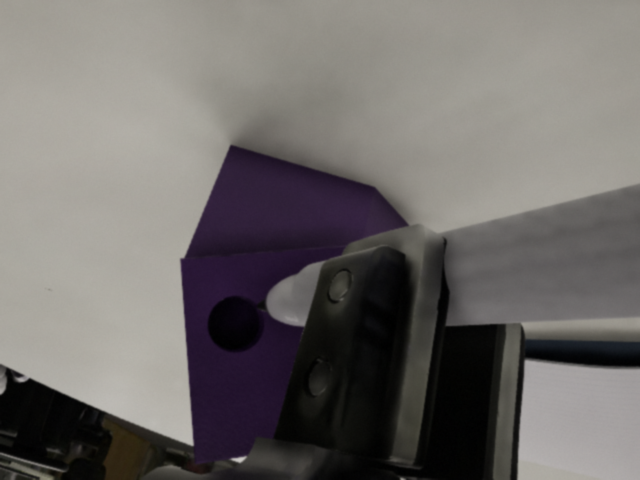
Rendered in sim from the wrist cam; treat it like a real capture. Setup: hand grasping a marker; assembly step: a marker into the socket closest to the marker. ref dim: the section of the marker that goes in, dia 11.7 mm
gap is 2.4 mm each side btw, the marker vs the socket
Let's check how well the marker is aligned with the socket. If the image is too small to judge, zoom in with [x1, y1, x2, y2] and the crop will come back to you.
[190, 200, 370, 380]
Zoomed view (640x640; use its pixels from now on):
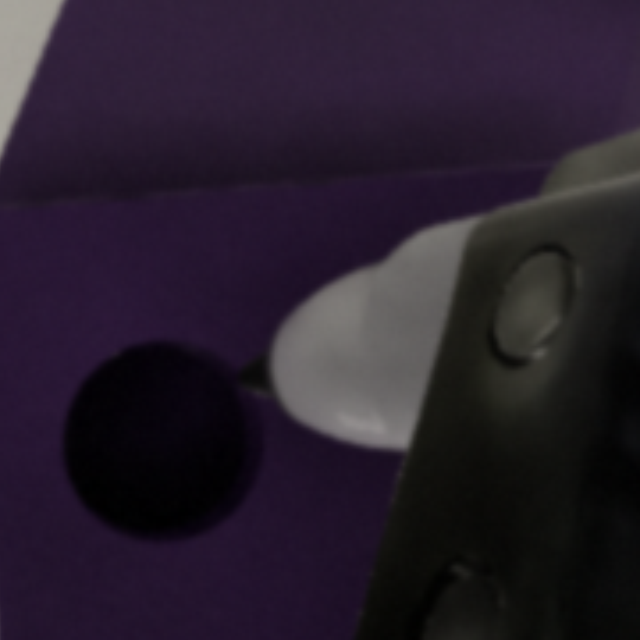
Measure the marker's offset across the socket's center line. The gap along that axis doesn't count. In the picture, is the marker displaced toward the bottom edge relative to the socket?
No
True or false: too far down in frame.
False
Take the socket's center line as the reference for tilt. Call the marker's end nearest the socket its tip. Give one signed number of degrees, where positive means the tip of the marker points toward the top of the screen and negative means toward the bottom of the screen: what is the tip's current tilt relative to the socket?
-3
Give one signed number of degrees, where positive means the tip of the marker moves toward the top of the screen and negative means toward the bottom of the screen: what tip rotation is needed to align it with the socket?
3
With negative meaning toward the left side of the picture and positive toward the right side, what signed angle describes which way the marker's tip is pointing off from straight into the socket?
-24°
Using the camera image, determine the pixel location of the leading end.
x=255, y=375
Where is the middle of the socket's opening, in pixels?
x=164, y=440
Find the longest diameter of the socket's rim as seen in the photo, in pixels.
204
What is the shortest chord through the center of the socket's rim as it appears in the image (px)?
198
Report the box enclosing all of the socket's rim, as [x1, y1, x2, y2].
[63, 341, 263, 541]
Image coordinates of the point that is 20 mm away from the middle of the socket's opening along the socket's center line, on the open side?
x=182, y=444
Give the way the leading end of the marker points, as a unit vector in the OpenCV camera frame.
[-0.58, 0.16, 0.80]
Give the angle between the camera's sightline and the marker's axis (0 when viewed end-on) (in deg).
30
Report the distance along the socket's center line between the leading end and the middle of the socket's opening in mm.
Can't tell exactly when looking along the axis: roughly 11 to 29 mm. A look from the side would settle it.
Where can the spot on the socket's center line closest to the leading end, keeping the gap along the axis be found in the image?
x=175, y=443
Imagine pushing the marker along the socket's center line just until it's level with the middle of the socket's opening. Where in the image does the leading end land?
x=238, y=378
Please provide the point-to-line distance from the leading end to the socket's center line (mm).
7.9
